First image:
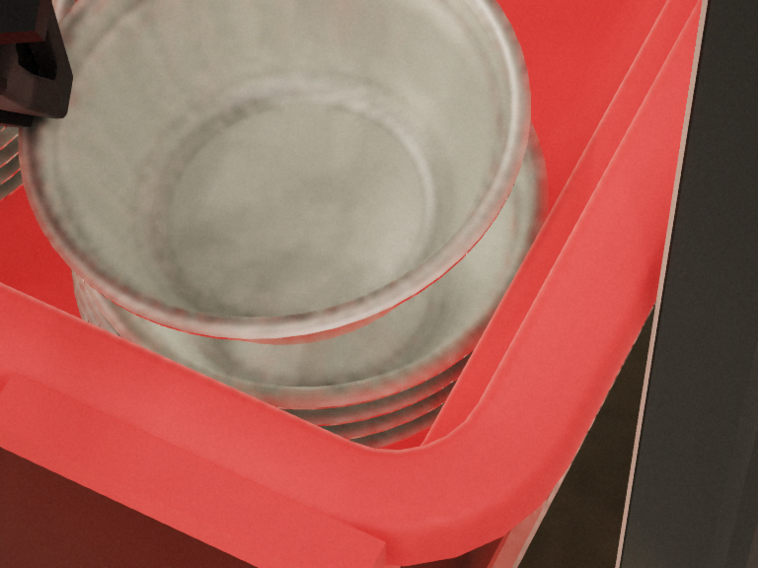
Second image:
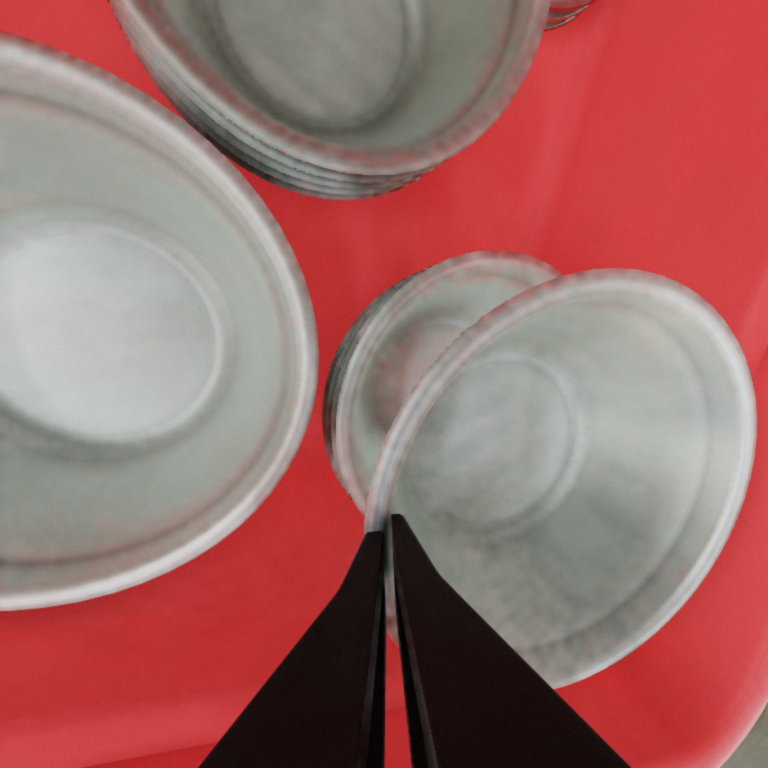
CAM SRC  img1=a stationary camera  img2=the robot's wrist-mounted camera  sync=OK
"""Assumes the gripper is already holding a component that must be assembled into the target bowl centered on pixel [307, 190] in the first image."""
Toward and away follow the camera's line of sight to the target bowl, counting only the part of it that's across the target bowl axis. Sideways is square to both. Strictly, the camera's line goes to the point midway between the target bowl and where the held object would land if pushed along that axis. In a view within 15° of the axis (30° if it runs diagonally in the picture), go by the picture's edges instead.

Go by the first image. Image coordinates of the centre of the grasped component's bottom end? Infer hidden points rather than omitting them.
(295, 213)
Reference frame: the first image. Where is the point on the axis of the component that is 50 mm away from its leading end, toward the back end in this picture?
(274, 121)
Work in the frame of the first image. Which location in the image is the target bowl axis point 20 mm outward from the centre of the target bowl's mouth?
(305, 155)
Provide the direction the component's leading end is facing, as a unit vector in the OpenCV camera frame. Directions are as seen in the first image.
[0.09, 0.51, 0.86]
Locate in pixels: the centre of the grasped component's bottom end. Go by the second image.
(495, 444)
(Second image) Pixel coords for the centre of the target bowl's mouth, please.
(490, 414)
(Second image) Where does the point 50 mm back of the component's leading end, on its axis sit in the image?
(576, 499)
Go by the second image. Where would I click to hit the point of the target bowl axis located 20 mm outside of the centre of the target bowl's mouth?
(519, 429)
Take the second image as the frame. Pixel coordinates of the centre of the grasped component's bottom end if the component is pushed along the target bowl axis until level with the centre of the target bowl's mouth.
(487, 439)
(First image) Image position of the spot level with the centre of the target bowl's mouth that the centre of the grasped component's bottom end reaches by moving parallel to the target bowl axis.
(296, 223)
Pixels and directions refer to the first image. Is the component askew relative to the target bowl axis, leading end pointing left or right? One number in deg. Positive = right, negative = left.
+5
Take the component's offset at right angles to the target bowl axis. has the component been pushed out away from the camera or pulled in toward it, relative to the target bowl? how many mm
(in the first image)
pulled in toward the camera, 11.5 mm
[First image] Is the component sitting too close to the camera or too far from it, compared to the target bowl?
Too close
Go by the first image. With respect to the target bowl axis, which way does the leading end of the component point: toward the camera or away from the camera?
toward
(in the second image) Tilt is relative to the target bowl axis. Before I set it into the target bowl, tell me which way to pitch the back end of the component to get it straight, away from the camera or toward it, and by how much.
Away from the camera by 5°
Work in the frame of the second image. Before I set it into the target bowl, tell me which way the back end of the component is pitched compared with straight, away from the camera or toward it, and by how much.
Toward the camera by 5°
